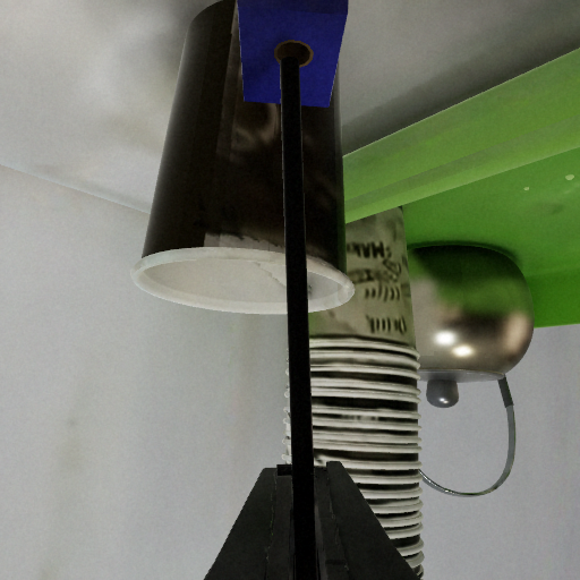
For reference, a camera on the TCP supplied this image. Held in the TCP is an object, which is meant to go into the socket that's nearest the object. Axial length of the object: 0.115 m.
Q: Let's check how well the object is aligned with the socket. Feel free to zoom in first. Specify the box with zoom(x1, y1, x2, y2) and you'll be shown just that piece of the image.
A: zoom(170, 0, 430, 260)
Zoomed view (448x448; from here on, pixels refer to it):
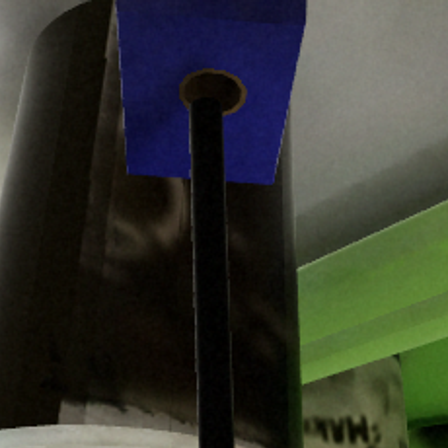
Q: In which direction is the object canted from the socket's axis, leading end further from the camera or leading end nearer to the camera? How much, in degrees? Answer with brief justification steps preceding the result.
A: Leading end at (205, 107)
30 mm back along its center line: (213, 339)
If it were straight, that would be at (191, 329)
The difference has a component of 10.7 px further from the camera
At about 3.69 px/mm, that's 10.7 / 3.69 = 2.9 mm
Its back end leans asin(2.9 / 30) = 6° that way, so its leading end points nearer to the camera
Answer: Nearer, 6 degrees
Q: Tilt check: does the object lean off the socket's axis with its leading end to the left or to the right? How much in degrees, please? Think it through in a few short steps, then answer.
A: Leading end at (205, 107)
30 mm back along its center line: (213, 339)
If it were straight, that would be at (191, 329)
The difference has a component of 22.3 px to the right
At about 8.54 px/mm, that's 22.3 / 8.54 = 2.6 mm
Its back end leans asin(2.6 / 30) = 5° that way, so its leading end points to the left
Answer: Left, 5 degrees
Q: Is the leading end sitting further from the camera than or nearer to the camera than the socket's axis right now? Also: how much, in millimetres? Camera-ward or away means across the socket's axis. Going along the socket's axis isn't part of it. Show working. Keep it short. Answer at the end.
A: Leading end at (205, 107), socket at (212, 93)
Gap along the axis ≈ 6.9 mm
Pushed straight in, it lands at (208, 60)
Its miss has a component of 32.7 px nearer to the camera
Scale that way ≈ 5.54 px/mm
Offset = 32.7 / 5.54 = 5.9 mm
Answer: Nearer, 5.9 mm
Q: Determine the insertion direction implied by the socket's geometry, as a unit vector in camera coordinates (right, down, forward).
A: [0.05, -0.97, 0.25]
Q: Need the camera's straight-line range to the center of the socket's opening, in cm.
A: 12.8 cm
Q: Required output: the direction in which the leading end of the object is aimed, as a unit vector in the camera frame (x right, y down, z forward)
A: [-0.03, -0.99, 0.15]
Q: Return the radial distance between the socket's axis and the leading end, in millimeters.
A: 6.0 mm
